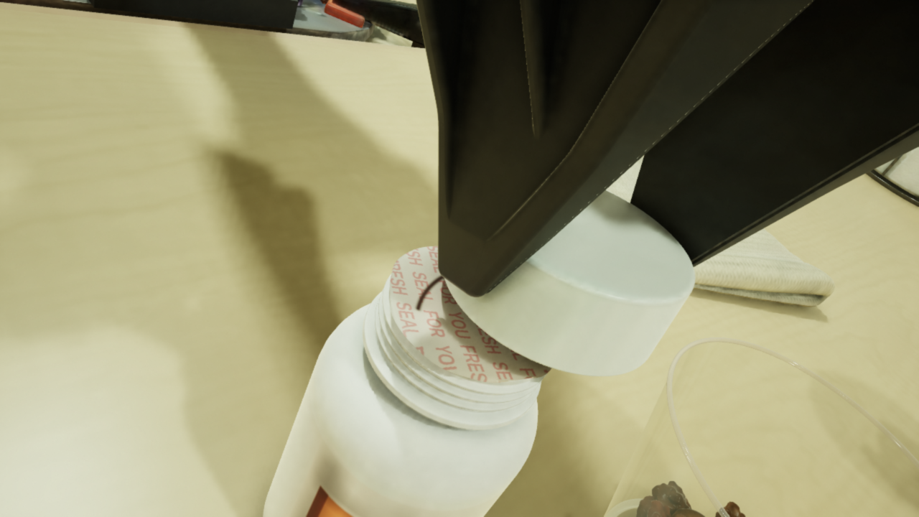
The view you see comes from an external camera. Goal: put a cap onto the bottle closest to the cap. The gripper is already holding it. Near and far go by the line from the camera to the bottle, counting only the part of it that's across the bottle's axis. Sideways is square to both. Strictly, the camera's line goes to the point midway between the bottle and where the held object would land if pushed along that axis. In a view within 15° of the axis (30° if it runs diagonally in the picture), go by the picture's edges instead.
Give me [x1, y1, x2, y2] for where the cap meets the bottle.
[360, 67, 810, 517]
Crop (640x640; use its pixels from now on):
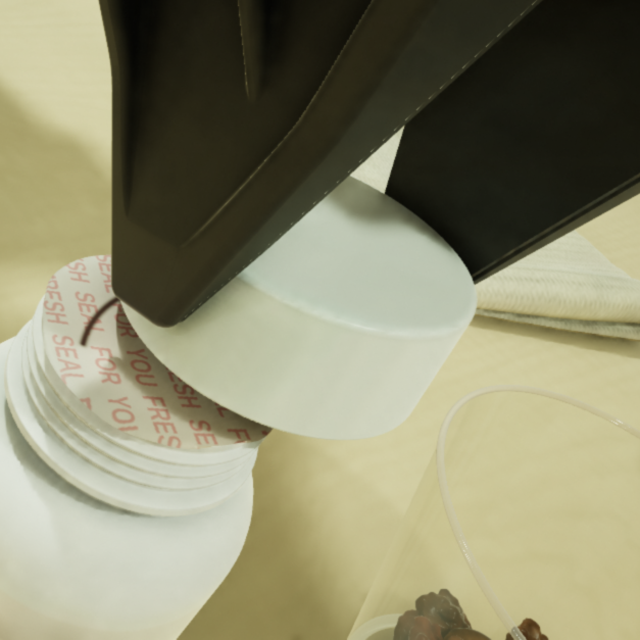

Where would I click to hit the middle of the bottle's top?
(170, 343)

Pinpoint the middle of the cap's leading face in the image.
(268, 323)

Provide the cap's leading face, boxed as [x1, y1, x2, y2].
[118, 232, 416, 441]

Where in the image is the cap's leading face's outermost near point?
(223, 408)

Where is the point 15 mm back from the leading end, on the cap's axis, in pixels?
(313, 235)

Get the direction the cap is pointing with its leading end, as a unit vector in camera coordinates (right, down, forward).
[-0.31, 0.80, 0.52]

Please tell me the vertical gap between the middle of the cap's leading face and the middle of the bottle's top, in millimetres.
5.5 mm

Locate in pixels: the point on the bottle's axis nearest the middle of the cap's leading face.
(187, 314)

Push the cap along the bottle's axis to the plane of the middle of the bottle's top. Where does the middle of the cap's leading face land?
(250, 350)

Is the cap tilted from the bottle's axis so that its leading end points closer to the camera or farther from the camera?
closer

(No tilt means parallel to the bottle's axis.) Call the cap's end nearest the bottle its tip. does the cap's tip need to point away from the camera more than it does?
yes

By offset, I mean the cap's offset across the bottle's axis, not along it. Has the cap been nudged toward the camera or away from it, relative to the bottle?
Away from it

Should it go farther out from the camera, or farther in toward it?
Farther in toward the camera, 8.4 mm.

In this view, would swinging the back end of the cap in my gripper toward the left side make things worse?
Yes

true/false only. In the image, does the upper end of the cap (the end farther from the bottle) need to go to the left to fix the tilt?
false
